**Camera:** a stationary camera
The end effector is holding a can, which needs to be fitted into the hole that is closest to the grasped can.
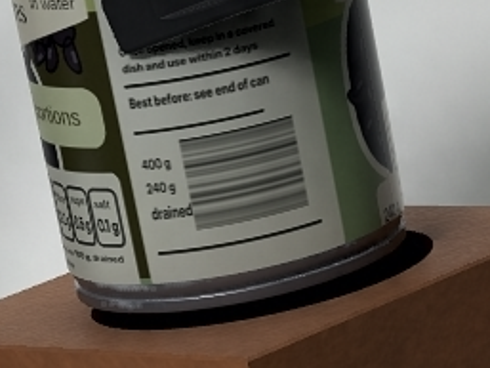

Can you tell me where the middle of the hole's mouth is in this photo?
(261, 277)

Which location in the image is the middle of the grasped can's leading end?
(241, 262)

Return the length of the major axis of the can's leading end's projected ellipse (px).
334 px

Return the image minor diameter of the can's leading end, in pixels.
79 px

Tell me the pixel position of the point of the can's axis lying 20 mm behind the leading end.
(223, 172)

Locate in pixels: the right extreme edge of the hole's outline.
(432, 241)

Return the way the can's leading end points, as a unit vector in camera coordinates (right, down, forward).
[0.19, 0.95, 0.27]

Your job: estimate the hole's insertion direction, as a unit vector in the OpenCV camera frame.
[0.20, 0.95, 0.23]

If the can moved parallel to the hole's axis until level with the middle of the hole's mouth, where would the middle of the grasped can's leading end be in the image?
(244, 277)

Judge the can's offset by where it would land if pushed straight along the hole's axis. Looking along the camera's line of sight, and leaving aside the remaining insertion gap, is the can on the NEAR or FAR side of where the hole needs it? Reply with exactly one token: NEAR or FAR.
FAR

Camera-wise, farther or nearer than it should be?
Farther

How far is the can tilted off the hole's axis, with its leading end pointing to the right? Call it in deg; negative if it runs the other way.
-1

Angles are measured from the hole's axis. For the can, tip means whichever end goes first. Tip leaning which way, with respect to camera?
Away from the camera.

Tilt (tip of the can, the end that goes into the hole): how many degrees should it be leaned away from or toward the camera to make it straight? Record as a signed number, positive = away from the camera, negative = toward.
-2°

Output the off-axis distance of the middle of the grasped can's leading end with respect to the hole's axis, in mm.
5.5 mm
